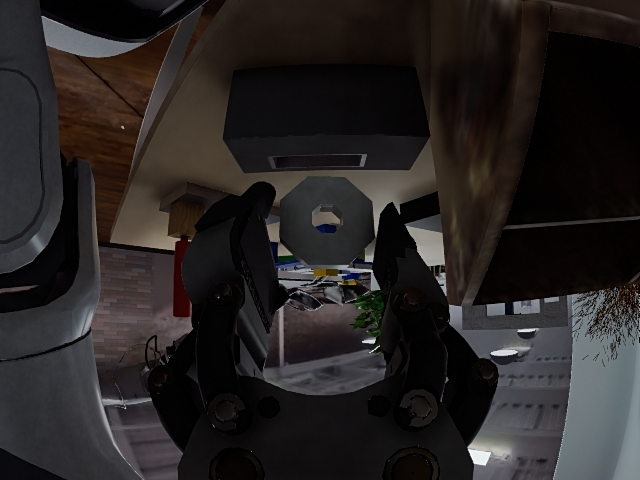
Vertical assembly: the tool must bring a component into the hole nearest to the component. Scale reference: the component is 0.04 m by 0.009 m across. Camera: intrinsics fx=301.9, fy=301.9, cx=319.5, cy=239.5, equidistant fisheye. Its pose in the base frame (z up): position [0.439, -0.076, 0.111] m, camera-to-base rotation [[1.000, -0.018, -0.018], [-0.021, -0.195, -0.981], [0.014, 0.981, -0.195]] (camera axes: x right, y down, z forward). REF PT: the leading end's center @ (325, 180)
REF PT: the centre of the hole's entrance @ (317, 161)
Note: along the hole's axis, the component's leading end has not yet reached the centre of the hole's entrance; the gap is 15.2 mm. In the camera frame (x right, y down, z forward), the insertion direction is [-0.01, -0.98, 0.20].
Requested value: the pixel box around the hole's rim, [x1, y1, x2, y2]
[272, 154, 362, 168]
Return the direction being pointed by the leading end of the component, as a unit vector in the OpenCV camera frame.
[-0.01, -0.96, 0.28]
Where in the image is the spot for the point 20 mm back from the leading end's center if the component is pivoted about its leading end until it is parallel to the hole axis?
(326, 222)
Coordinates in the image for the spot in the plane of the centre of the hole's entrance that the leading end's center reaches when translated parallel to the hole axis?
(324, 151)
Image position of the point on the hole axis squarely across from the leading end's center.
(317, 188)
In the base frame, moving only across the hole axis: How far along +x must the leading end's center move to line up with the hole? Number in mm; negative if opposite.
-3.9
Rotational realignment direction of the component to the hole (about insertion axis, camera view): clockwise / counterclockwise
counterclockwise
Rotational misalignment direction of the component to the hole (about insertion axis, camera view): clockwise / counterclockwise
clockwise
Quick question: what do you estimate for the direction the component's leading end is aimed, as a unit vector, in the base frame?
[0.00, -0.09, -1.00]
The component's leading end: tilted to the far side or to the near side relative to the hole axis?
far side
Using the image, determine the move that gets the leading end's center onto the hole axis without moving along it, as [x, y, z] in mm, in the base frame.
[-3.9, -10.3, 0.0]
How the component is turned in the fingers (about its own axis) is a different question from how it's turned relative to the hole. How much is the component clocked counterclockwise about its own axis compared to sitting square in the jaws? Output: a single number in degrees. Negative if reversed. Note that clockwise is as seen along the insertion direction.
-6
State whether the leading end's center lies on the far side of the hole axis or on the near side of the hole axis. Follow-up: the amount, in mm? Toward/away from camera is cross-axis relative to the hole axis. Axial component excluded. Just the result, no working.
near side, 10.3 mm
